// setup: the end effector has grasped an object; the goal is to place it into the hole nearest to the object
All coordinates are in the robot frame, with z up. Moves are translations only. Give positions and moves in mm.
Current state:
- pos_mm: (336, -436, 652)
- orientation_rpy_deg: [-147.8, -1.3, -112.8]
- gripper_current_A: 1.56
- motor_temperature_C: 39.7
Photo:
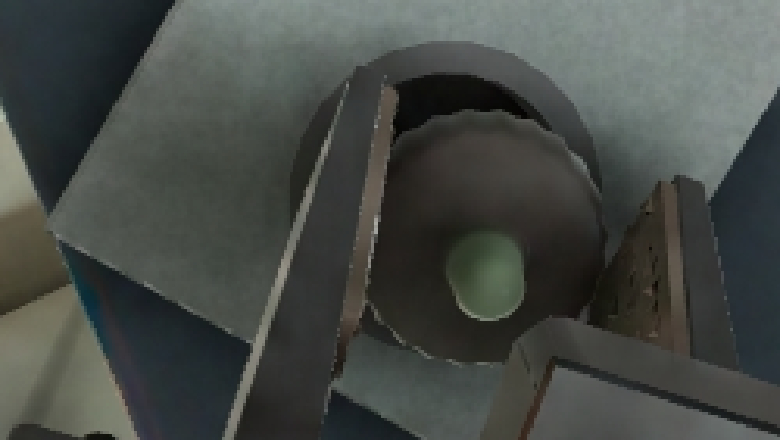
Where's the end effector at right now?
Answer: (336, -436, 652)

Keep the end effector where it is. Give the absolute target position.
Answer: (336, -436, 652)
